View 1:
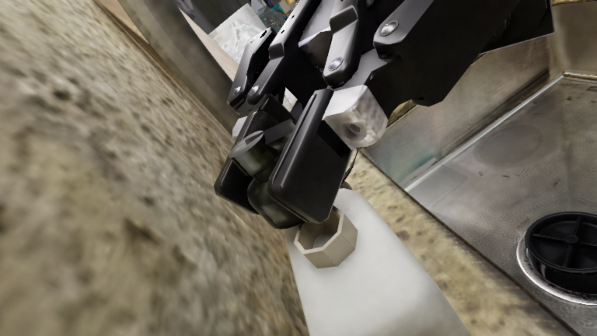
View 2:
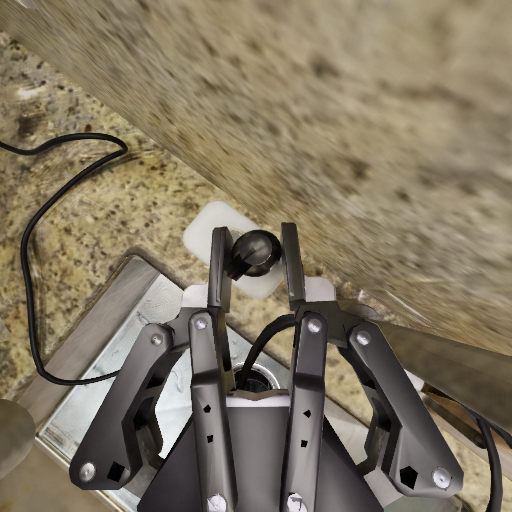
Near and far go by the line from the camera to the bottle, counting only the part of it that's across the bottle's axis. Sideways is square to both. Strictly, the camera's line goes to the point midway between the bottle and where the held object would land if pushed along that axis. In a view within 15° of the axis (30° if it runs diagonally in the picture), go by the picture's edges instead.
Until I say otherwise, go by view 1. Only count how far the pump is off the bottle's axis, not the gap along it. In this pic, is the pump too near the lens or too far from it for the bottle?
Too far
